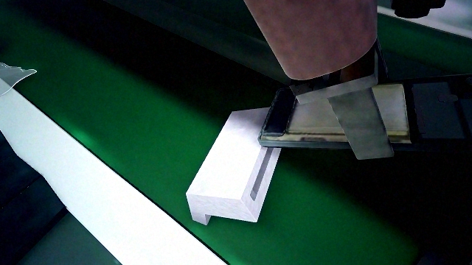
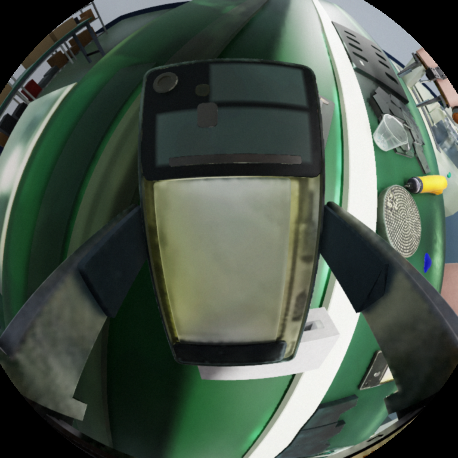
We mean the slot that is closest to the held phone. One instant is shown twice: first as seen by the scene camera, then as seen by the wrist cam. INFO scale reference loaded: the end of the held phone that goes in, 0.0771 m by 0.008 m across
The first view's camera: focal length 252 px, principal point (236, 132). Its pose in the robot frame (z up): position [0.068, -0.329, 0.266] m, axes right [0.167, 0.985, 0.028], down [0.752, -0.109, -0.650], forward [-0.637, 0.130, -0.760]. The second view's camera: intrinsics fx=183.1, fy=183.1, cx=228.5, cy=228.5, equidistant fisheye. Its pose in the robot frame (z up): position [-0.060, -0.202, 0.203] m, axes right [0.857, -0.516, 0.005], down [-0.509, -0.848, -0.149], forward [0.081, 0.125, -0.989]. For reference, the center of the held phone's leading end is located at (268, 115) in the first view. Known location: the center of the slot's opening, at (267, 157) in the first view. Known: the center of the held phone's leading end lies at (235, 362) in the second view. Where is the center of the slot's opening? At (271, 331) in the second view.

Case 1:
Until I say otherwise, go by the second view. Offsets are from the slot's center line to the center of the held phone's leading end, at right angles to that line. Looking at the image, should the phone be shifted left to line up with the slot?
No
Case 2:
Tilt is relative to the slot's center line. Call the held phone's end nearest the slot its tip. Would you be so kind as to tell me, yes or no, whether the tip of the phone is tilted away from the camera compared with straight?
No
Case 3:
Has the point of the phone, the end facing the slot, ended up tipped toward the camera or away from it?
Toward the camera
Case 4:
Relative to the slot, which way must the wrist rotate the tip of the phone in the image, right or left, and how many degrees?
Left, 3 degrees
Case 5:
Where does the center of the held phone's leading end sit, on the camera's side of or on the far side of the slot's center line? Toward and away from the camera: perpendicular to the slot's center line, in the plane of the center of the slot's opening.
Camera's side
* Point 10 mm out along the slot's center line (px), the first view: (276, 157)
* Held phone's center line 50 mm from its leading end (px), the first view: (323, 113)
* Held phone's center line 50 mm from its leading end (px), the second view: (234, 304)
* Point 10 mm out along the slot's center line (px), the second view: (273, 323)
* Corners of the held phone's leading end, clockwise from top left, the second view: (180, 355), (289, 352), (292, 361), (178, 364)
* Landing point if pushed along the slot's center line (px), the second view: (235, 364)
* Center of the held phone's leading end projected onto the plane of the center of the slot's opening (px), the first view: (265, 115)
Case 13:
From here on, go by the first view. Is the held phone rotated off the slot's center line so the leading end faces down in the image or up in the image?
Up
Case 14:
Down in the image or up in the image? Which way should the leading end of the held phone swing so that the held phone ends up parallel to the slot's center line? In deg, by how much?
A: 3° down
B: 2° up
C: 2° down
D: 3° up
A
